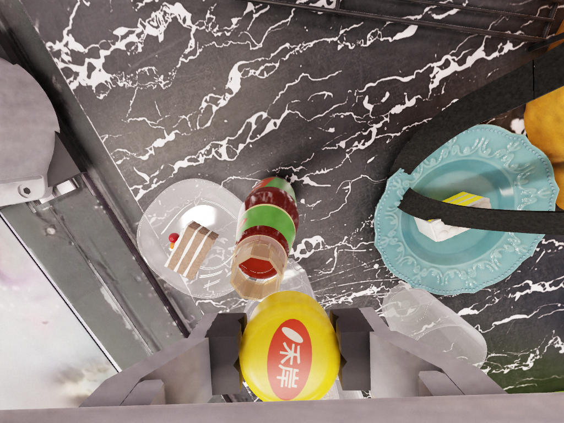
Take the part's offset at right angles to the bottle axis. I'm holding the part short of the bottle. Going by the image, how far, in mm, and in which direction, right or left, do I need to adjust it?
15.8 mm, left
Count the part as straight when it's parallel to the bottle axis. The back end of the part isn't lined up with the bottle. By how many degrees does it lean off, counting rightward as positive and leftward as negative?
-2.5°
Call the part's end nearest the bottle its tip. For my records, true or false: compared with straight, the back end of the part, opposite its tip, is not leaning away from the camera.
True
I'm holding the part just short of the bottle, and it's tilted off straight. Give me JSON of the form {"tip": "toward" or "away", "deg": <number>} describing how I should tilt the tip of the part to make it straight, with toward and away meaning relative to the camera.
{"tip": "toward", "deg": 19.9}
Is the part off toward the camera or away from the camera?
away from the camera
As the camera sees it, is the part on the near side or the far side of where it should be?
the far side
